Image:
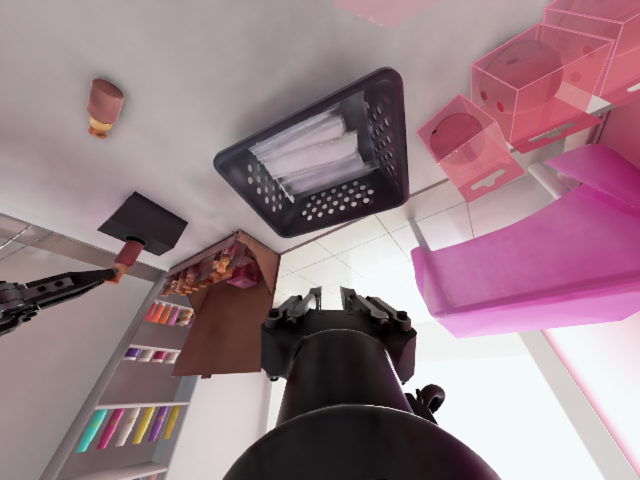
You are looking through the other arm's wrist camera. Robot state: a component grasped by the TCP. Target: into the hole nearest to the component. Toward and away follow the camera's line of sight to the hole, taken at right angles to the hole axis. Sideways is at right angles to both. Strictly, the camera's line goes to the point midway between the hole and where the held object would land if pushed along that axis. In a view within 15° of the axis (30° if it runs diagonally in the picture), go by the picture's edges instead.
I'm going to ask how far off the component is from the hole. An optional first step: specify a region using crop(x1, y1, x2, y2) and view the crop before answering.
crop(80, 190, 180, 290)
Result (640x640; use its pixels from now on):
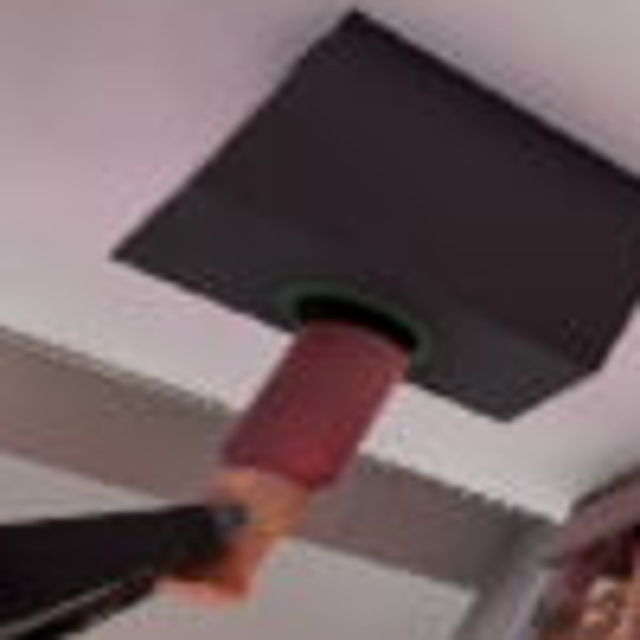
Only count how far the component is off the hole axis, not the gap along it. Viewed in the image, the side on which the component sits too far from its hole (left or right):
Right
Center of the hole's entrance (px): (356, 325)
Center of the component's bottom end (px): (356, 343)
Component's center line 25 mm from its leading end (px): (291, 443)
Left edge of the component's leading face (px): (301, 325)
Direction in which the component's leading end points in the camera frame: [-0.04, -0.81, 0.59]
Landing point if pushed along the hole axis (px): (367, 329)
